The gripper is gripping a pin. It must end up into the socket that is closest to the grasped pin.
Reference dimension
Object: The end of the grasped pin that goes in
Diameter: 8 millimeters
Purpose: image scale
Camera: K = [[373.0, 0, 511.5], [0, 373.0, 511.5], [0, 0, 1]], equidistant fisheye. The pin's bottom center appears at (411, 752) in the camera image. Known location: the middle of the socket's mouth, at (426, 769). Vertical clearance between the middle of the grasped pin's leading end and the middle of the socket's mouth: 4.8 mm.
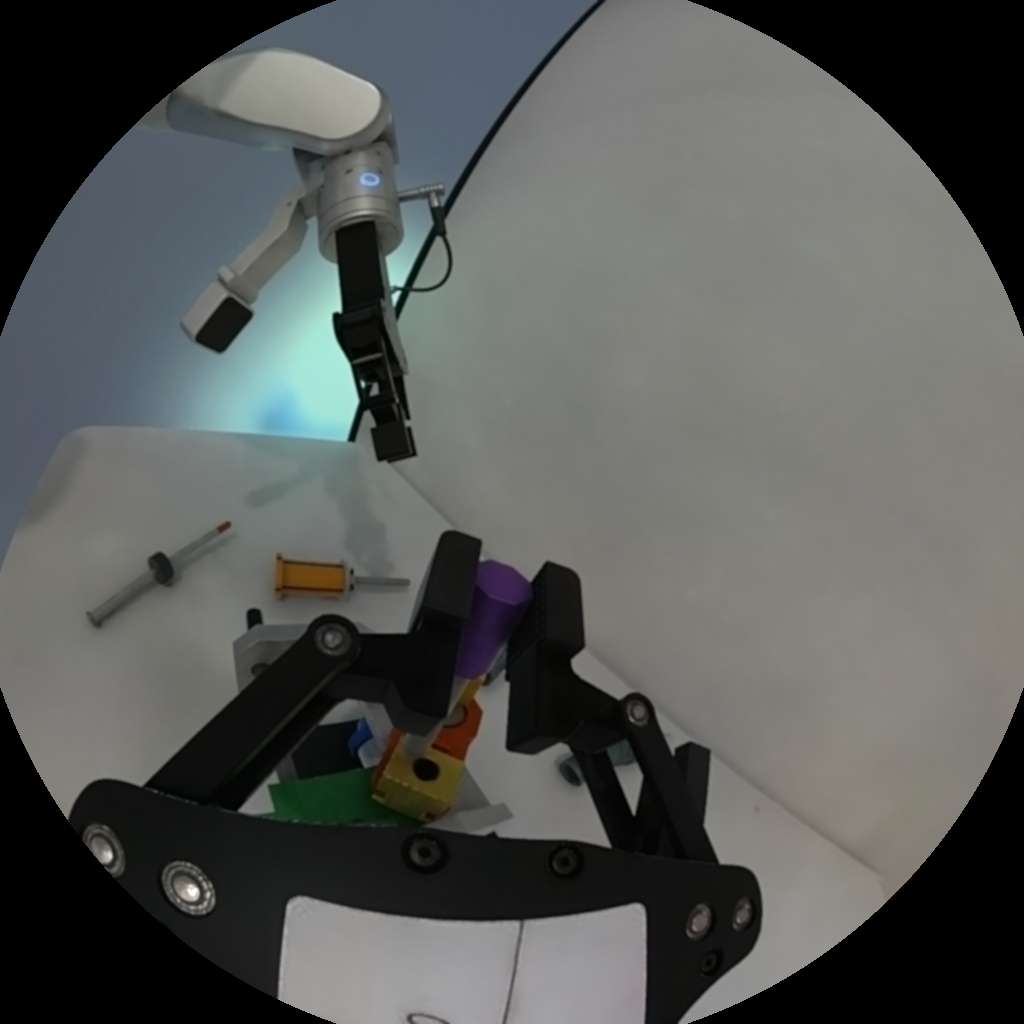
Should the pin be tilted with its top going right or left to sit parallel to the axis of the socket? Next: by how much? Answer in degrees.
0 degrees
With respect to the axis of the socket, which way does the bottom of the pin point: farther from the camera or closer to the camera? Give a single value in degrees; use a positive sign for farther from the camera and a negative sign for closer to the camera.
+1
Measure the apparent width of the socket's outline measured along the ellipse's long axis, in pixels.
27
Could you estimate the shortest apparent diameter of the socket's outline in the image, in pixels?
21
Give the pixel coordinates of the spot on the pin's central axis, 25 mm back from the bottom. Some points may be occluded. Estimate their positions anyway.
(431, 716)
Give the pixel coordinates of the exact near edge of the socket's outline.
(420, 778)
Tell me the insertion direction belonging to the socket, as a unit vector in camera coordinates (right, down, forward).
[-0.41, 0.85, 0.34]
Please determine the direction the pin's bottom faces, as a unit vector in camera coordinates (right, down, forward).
[-0.40, 0.84, 0.36]
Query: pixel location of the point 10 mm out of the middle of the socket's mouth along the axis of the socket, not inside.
(434, 757)
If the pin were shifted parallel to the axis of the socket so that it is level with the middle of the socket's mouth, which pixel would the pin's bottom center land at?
(408, 758)
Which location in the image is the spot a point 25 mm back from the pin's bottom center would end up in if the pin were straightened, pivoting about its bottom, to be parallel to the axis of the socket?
(432, 714)
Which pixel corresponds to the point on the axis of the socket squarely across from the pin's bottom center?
(429, 763)
